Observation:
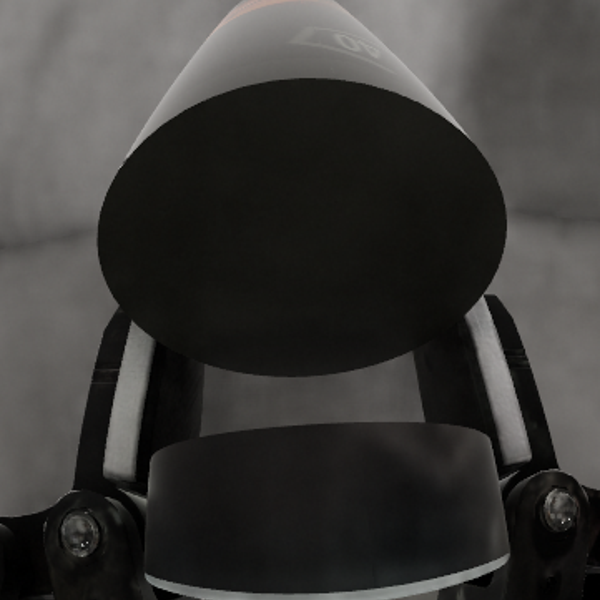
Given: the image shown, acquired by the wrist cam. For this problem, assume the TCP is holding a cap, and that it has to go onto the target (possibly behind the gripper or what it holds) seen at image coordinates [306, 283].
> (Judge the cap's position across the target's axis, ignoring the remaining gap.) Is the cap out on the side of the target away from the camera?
Yes
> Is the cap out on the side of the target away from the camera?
Yes
